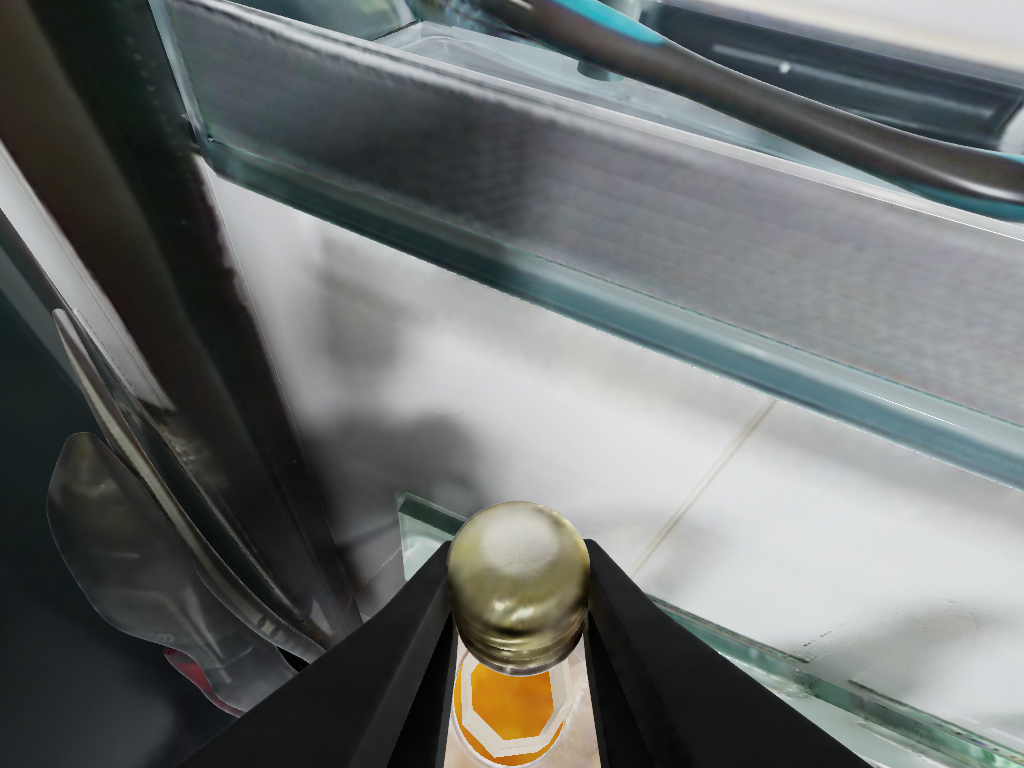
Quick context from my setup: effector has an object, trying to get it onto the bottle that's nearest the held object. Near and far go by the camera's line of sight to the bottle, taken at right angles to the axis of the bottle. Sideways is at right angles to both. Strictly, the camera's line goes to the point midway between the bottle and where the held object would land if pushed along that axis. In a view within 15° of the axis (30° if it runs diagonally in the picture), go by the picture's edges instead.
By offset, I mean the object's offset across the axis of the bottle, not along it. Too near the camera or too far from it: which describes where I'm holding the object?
Too far from it.
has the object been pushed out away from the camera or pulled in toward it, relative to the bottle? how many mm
pushed out away from the camera, 12.2 mm
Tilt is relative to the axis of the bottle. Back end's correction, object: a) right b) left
a
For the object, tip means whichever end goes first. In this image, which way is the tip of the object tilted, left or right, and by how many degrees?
Right, 9 degrees
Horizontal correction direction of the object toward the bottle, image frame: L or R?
R
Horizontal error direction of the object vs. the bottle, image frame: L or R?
L
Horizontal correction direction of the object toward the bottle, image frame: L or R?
R
